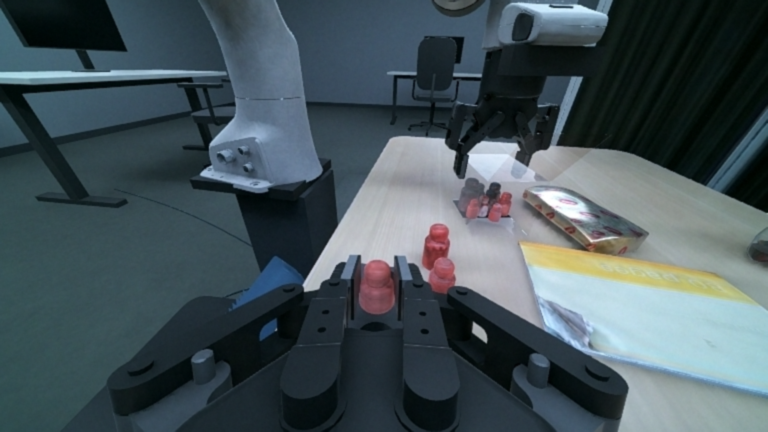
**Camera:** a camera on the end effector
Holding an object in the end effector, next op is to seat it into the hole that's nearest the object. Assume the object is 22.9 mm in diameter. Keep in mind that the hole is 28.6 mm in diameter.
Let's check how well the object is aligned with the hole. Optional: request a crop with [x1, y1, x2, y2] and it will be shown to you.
[290, 220, 450, 380]
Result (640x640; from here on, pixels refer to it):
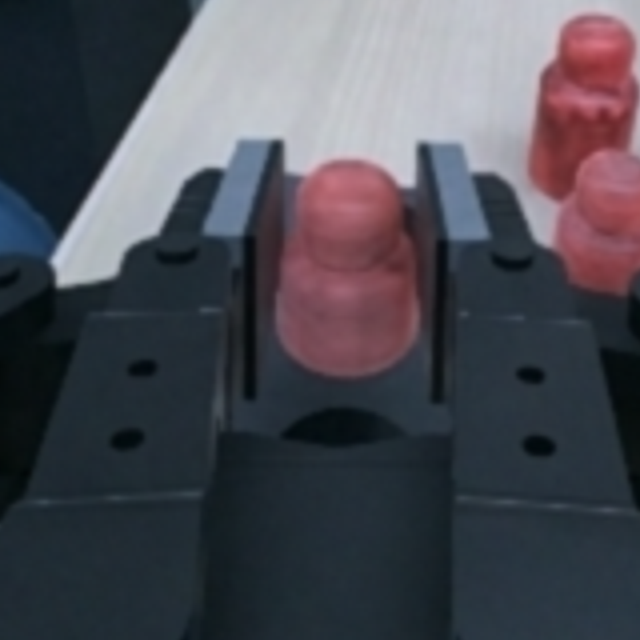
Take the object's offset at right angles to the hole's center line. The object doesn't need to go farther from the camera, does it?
No, it doesn't.
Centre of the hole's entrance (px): (343,482)
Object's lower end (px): (347,323)
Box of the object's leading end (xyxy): [277, 273, 416, 379]
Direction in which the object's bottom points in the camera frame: [-0.02, 0.89, 0.45]
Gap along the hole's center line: 27.0 mm
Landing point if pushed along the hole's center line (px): (346,425)
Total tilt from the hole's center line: 5°
